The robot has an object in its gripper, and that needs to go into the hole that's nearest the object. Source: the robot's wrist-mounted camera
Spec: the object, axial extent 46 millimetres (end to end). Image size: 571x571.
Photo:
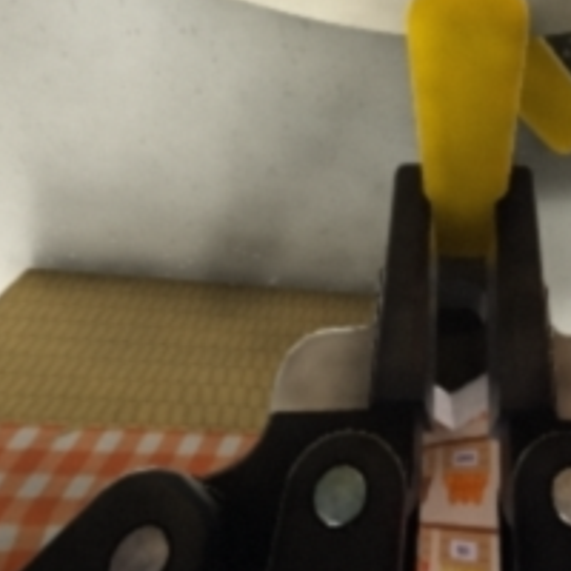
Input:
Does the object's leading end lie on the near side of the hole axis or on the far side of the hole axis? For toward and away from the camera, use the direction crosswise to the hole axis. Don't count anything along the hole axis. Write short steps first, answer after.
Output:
Leading end at (465, 241), hole at (450, 306)
Gap along the axis ≈ 10.7 mm
Pushed straight in, it lands at (464, 268)
Its miss has a component of 37.5 px to the far side
Scale that way ≈ 4.69 px/mm
Offset = 37.5 / 4.69 = 8.0 mm
Final answer: Far side
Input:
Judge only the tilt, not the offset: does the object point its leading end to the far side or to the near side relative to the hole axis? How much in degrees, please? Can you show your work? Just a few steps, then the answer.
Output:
Leading end at (465, 241)
30 mm back along its center line: (466, 115)
If it were straight, that would be at (465, 119)
The difference has a component of 3.7 px to the far side
At about 5.74 px/mm, that's 3.7 / 5.74 = 0.6 mm
Its rear end leans asin(0.6 / 30) = 1° that way, so its leading end points to the near side
Final answer: Near side, 1°
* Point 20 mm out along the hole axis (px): (447, 255)
